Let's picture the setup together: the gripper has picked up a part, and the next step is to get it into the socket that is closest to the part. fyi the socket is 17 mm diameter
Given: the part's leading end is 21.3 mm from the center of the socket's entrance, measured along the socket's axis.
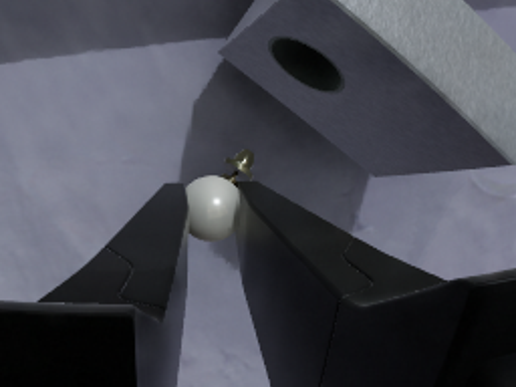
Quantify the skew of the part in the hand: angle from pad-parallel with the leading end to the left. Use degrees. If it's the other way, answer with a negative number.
-36
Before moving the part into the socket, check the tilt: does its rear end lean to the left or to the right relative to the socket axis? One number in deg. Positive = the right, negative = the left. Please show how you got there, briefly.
Leading end at (250, 151)
20 mm back along its center line: (193, 233)
If it were straight, that would be at (193, 233)
The difference has a component of 0.1 px to the right
At about 5.12 px/mm, that's 0.1 / 5.12 = 0.0 mm
Its rear end leans asin(0.0 / 20) = 0° that way
So: 0
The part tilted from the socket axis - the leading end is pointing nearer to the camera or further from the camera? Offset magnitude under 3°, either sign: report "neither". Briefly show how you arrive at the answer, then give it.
If it were straight, the part would be seen about 75° from end-on
It's seen about 75° from end-on
Its rear end leans 75 - 75 = 0°
So: neither
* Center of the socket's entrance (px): (305, 65)
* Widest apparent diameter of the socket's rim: 80 px
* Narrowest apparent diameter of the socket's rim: 34 px
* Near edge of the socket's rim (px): (315, 50)
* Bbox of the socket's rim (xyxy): [271, 38, 341, 91]
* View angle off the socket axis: 65°
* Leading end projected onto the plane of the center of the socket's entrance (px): (302, 70)
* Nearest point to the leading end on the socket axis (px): (252, 148)
